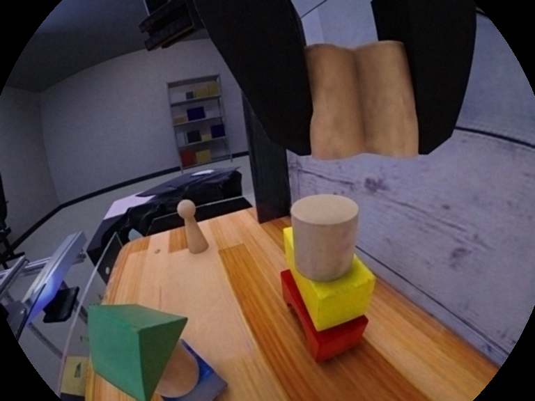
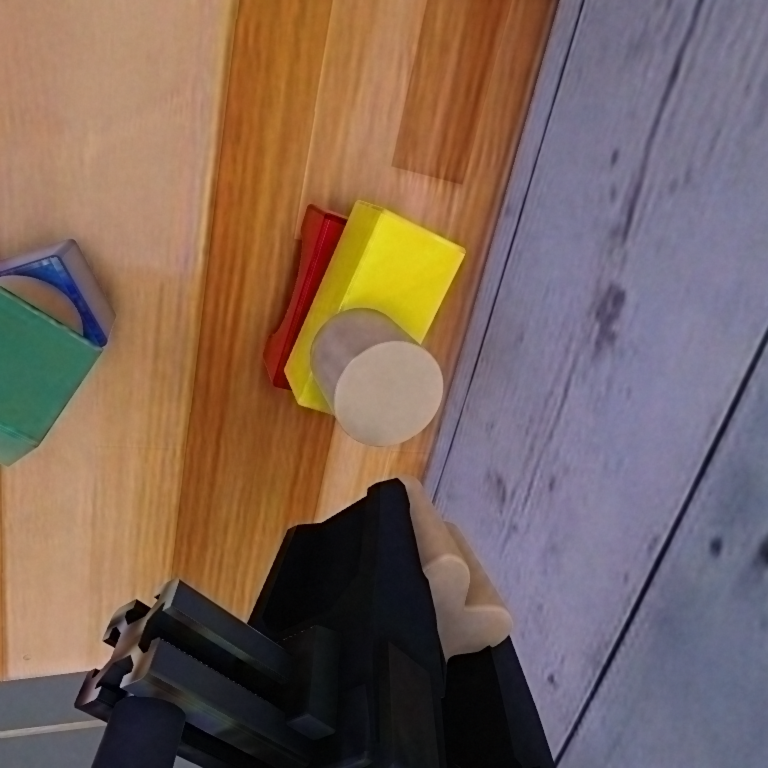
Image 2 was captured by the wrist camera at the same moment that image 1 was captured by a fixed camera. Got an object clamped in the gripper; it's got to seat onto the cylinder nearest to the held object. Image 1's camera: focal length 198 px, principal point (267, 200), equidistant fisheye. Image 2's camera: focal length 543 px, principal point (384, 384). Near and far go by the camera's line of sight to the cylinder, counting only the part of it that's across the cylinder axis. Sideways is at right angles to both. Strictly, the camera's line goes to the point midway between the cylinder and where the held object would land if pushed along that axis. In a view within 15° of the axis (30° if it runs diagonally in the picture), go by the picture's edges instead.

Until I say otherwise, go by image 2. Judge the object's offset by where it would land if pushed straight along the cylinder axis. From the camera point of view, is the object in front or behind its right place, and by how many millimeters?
Behind, 14.1 mm
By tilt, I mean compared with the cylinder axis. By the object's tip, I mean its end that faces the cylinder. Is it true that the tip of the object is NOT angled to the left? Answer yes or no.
yes
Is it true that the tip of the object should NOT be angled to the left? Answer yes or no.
no
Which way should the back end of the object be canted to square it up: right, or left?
It should be canted right.
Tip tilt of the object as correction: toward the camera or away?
As correction, the tip should be tilted 2° toward the camera.
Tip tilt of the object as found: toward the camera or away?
As found, the tip is tilted 2° away from the camera.
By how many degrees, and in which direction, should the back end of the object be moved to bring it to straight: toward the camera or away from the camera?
2°, away from the camera
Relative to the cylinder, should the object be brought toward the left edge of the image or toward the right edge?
It should be brought toward the right edge.
